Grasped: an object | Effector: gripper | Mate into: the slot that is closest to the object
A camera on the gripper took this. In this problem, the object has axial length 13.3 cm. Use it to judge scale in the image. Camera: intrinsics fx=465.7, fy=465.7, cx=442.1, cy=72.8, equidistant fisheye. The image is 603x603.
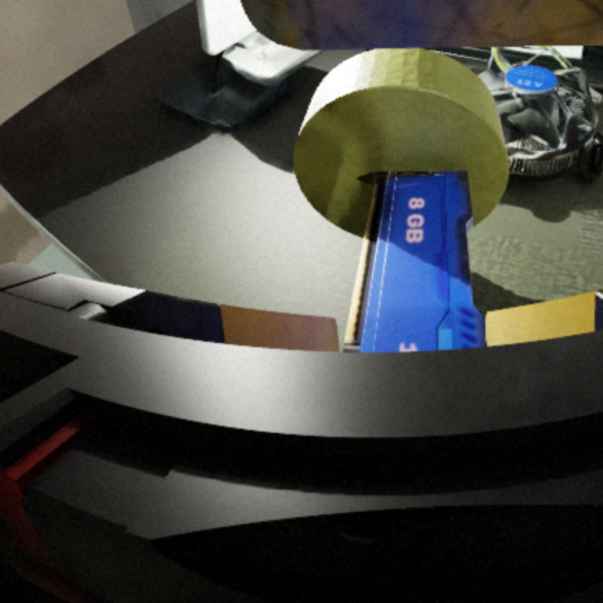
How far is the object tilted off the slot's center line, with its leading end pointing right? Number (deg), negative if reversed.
1
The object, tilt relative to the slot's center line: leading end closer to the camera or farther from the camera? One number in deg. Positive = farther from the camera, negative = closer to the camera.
11
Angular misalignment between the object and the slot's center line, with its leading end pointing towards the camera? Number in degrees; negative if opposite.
-11
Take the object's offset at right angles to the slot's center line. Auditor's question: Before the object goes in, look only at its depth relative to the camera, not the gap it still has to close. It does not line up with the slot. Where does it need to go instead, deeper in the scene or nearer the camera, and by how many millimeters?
Deeper in the scene, 7.8 mm
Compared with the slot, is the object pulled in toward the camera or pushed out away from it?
Pulled in
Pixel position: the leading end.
(421, 175)
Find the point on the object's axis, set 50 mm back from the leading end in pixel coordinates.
(417, 268)
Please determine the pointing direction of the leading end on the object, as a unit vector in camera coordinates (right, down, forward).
[-0.01, -0.33, 0.95]
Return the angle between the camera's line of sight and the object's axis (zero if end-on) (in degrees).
32°
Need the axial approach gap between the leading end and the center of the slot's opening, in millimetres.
6.0 mm
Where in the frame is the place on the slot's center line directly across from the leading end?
(399, 189)
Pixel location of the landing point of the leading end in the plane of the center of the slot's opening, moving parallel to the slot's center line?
(422, 165)
